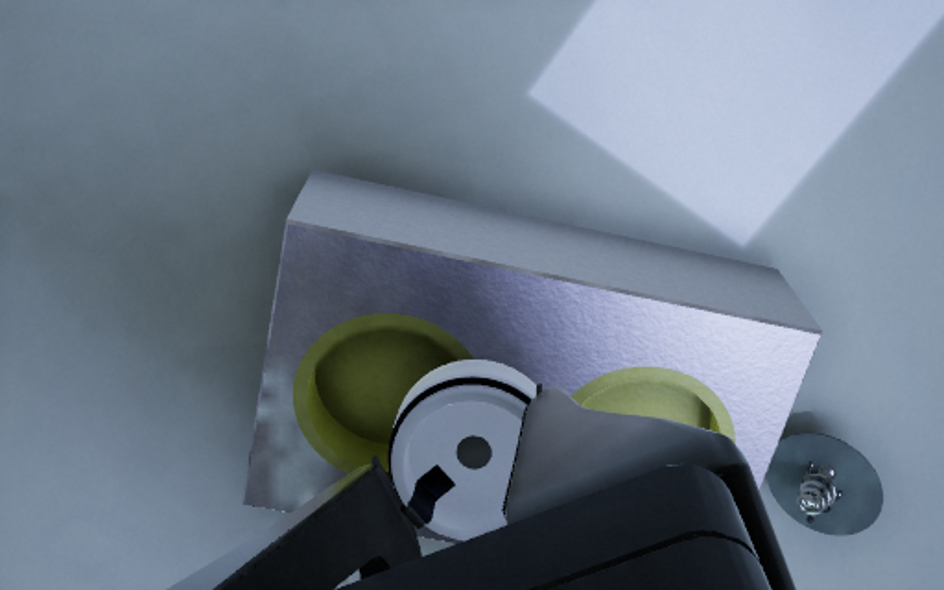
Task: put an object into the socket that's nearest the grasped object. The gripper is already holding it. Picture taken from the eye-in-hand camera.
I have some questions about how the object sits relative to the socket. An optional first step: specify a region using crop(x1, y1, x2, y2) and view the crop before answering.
crop(240, 90, 740, 590)
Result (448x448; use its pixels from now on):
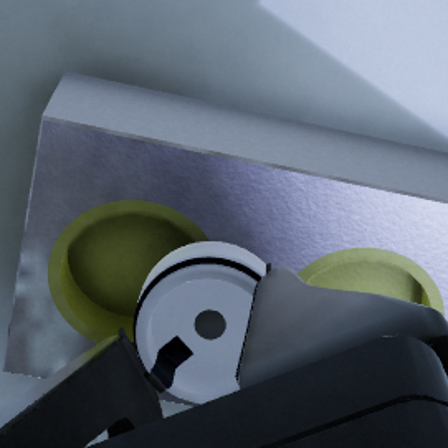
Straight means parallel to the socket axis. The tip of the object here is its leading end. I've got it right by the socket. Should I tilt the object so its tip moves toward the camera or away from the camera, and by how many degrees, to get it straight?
Tip toward the camera, 10.1°
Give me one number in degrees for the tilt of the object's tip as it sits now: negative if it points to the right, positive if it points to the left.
-3.4°
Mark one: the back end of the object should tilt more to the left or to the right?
right
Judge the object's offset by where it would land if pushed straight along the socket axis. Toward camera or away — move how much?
2 mm toward the camera.
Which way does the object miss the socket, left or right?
right
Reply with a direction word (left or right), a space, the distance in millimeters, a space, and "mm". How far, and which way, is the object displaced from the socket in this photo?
right 15 mm
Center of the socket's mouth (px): (134,279)
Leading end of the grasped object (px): (211,310)
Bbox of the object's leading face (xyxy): [139, 240, 285, 378]
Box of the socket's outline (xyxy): [60, 212, 208, 341]
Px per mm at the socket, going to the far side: 4.6
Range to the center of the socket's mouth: 17.3 cm
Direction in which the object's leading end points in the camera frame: [0.05, -0.22, 0.97]
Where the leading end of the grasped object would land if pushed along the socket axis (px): (211,295)
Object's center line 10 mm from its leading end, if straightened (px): (211,340)
